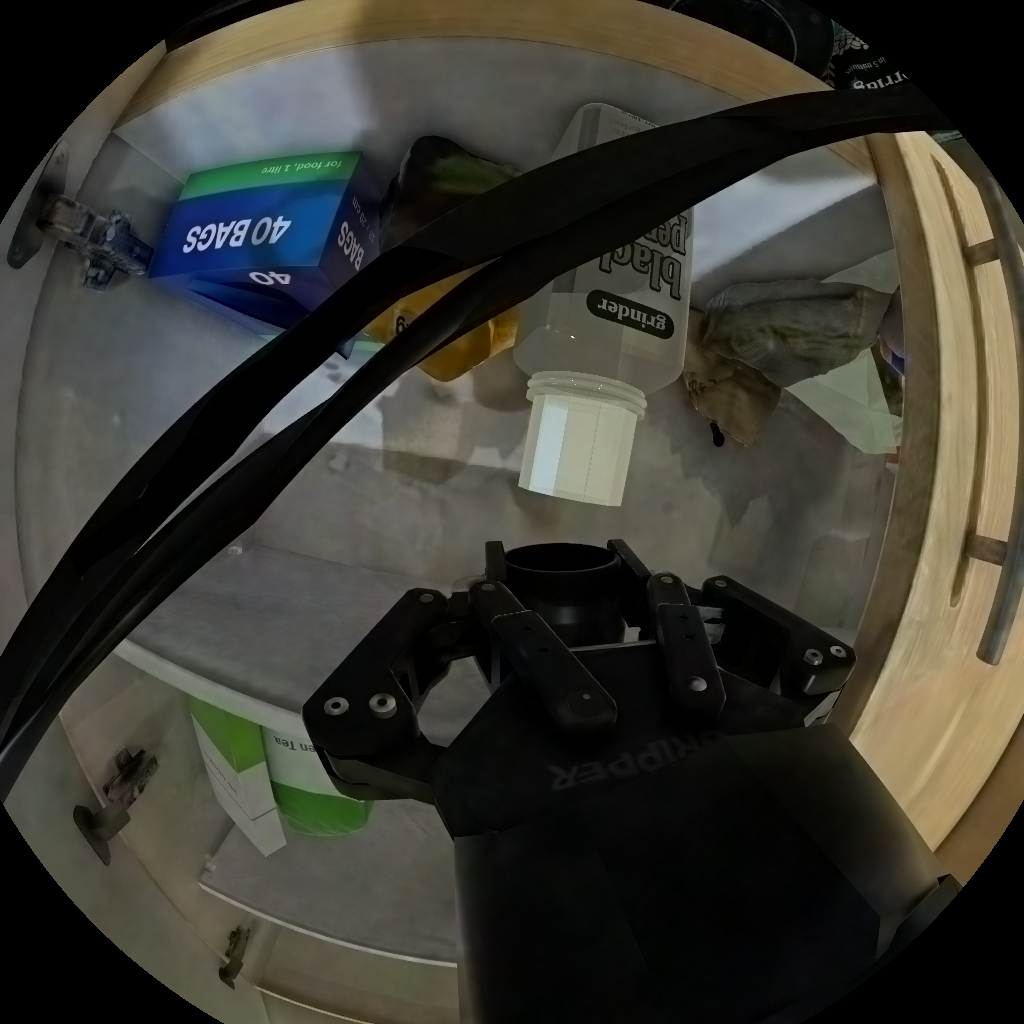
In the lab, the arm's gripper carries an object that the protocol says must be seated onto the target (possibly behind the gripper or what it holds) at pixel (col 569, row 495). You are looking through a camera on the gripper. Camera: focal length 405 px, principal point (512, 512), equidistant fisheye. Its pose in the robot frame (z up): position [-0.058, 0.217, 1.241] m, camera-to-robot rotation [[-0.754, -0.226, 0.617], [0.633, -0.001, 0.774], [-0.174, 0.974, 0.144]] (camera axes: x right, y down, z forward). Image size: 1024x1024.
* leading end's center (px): (559, 555)
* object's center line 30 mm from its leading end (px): (559, 626)
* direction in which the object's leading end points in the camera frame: [-0.03, -0.99, -0.15]
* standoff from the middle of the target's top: 23.0 mm
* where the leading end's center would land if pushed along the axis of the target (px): (571, 497)
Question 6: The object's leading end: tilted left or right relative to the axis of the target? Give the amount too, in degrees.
left, 11°
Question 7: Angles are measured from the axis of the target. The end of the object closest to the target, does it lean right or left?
It leans left.
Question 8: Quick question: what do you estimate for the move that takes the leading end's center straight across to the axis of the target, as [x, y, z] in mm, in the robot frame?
[4.2, 5.4, 0.0]
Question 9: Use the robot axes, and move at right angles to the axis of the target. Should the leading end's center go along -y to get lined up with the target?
no
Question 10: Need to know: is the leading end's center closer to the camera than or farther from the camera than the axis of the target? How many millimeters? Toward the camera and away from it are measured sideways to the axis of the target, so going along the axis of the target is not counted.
Hard to tell from this view: probably between 19.0 mm closer and 2.0 mm farther. A closer look or another angle would help.
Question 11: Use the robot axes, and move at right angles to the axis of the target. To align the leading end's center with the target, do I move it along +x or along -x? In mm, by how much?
+x, 4.2 mm
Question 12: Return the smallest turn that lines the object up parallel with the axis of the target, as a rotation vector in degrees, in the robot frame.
[8, 9, 0]
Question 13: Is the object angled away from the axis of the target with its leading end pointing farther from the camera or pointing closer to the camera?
closer
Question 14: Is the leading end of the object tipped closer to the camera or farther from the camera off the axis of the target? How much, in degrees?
closer, 2°
